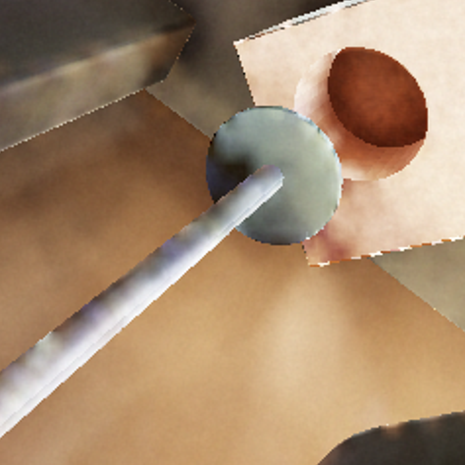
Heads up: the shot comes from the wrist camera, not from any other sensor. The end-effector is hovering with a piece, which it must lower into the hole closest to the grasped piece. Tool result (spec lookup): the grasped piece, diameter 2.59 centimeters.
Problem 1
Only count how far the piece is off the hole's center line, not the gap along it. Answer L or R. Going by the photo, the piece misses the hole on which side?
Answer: L
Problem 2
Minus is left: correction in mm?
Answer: 7.2 mm
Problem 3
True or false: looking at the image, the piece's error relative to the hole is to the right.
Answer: False
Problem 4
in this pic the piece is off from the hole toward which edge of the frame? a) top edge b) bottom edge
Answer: b
